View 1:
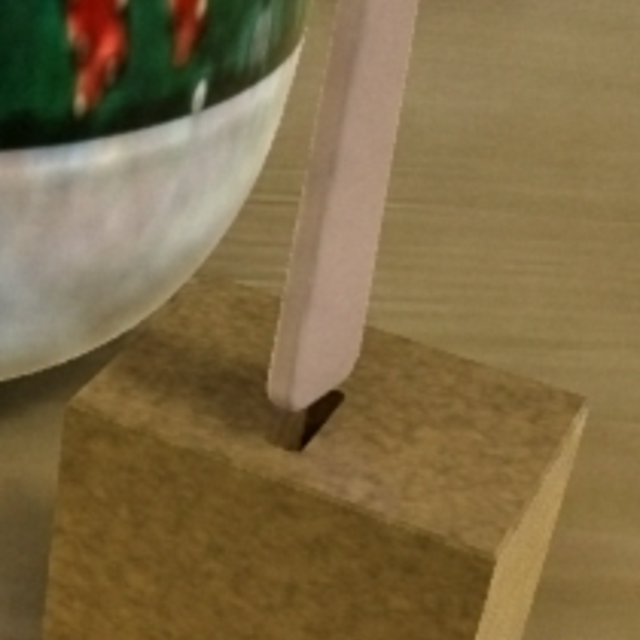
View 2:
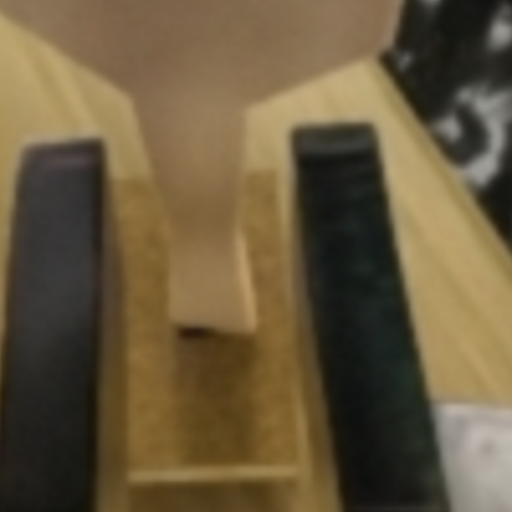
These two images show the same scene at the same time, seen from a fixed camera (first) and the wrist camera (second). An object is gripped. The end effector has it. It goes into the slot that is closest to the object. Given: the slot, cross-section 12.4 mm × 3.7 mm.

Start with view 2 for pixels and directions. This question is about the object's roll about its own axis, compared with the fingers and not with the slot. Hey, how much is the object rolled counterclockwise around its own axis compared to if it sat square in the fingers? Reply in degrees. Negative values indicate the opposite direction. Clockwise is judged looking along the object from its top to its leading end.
-12
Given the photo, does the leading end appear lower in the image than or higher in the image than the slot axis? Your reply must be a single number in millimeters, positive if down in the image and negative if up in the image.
0
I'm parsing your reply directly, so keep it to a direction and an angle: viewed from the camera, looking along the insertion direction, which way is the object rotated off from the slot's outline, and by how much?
clockwise 12°
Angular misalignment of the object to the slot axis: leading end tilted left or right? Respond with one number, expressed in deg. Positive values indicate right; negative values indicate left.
-1
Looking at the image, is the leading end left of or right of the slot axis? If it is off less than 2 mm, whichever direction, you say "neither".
neither
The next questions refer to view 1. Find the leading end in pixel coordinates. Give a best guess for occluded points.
(309, 393)
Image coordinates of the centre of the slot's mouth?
(306, 417)
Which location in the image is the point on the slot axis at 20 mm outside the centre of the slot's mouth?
(342, 225)
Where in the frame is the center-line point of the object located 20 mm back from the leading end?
(343, 198)
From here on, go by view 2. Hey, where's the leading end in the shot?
(213, 319)
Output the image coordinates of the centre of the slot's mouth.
(214, 321)
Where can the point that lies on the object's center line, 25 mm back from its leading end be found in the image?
(210, 288)
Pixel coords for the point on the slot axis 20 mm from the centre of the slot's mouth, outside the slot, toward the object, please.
(208, 297)
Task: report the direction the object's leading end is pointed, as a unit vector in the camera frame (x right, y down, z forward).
[0.11, 0.30, 0.95]
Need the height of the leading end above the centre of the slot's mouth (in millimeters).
3
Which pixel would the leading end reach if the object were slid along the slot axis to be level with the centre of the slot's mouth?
(214, 322)
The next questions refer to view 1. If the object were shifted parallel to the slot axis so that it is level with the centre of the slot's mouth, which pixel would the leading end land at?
(305, 417)
